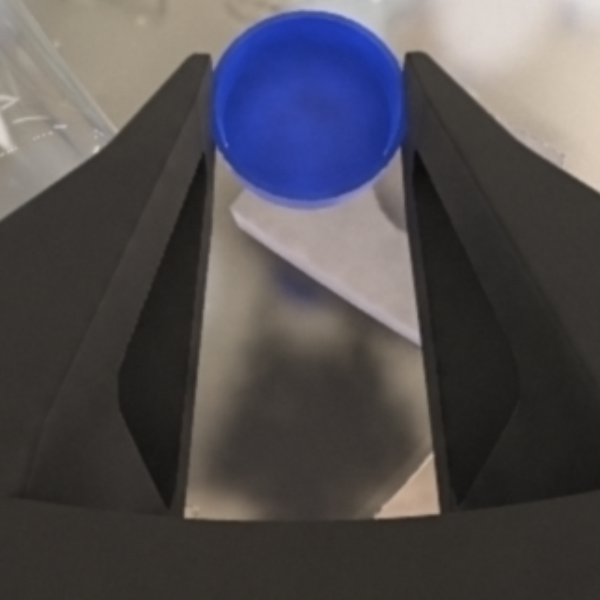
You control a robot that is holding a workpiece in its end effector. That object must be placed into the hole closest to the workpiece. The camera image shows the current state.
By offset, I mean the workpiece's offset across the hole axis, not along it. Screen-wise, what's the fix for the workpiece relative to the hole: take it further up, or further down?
Take it further up on the screen.

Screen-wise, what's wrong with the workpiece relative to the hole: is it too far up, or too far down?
It's too far down on the screen.

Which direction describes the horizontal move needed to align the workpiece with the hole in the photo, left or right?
Right

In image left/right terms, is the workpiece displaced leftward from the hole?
Yes

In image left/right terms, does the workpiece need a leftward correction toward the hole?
No
